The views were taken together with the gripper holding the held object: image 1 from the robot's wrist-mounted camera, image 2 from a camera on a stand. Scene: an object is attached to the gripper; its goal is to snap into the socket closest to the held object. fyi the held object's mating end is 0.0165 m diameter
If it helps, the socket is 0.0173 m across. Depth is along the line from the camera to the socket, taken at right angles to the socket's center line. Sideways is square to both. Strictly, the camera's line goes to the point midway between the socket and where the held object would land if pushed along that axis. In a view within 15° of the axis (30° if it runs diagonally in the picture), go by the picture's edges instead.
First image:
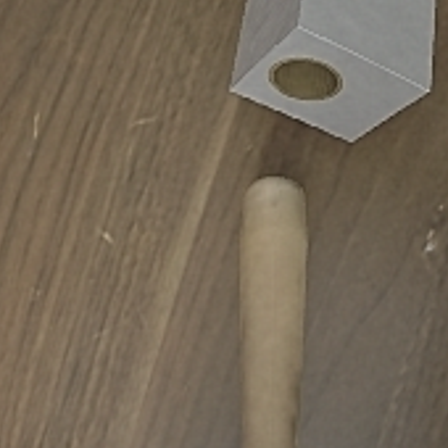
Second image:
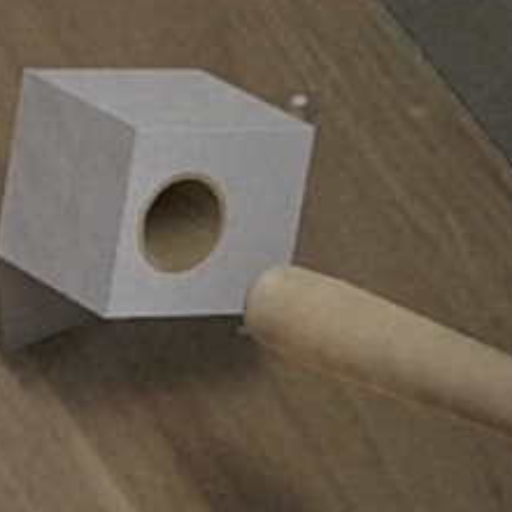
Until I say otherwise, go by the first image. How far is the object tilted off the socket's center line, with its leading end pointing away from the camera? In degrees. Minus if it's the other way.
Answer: 0
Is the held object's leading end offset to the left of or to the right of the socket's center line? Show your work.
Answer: Leading end at [274, 185], socket at [305, 79]
Gap along the axis ≈ 32.4 mm
Pushed straight in, it lands at [290, 84]
Its miss has a component of 14.4 px to the left
Scale that way ≈ 3.75 px/mm
Offset = 14.4 / 3.75 = 3.8 mm
=> Left
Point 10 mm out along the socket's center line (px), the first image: [301, 109]
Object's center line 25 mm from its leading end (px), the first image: [273, 275]
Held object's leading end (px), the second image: [266, 300]
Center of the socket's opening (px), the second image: [181, 222]
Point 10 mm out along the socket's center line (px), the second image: [211, 239]
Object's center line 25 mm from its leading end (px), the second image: [357, 336]
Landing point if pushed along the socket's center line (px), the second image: [168, 245]
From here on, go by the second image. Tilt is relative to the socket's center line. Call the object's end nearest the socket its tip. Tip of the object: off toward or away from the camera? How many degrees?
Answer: Toward, 5°
